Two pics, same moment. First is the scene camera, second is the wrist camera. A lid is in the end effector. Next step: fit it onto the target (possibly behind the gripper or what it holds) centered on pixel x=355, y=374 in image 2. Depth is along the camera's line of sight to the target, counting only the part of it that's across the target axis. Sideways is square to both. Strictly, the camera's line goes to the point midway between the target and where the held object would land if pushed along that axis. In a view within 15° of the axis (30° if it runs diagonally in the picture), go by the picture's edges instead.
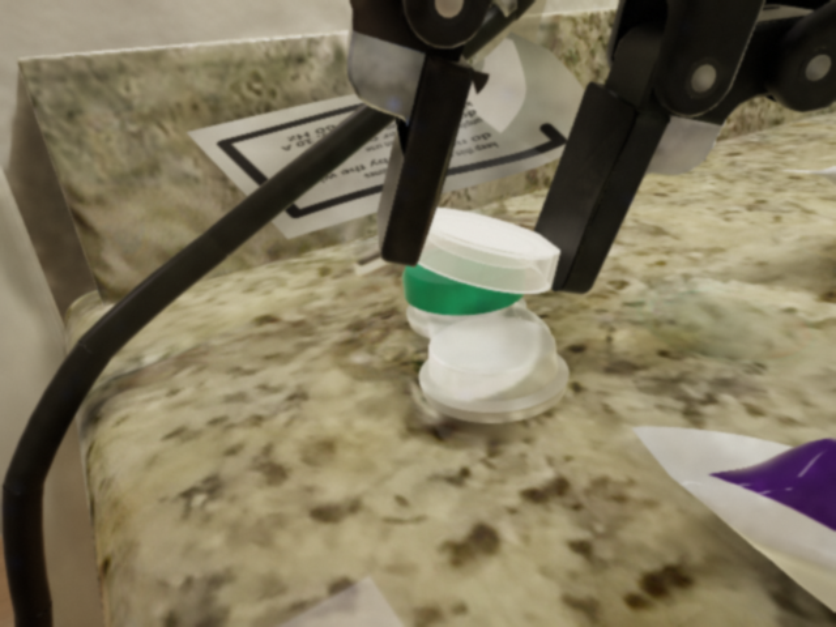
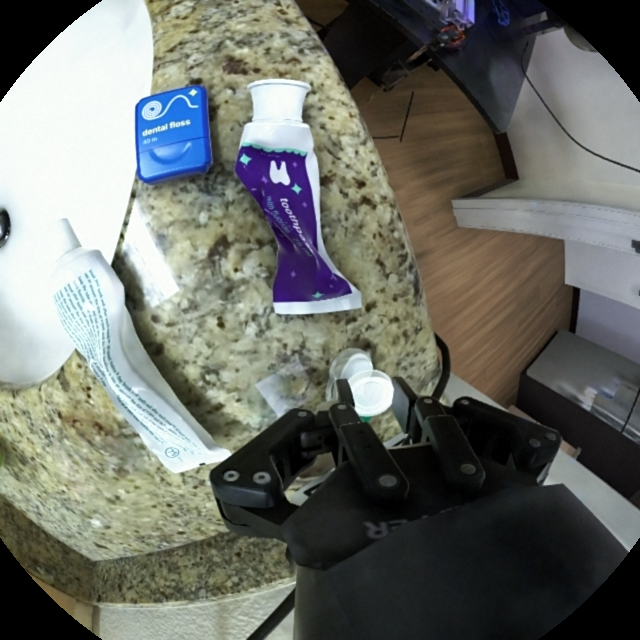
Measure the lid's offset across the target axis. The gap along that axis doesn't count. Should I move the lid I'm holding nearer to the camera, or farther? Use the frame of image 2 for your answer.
I should move it nearer.

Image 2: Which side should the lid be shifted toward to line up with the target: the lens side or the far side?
the lens side

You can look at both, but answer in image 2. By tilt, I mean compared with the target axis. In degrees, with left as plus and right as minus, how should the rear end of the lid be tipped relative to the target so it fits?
-15.7°

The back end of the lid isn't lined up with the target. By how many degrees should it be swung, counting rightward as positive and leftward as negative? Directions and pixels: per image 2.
+15.7°
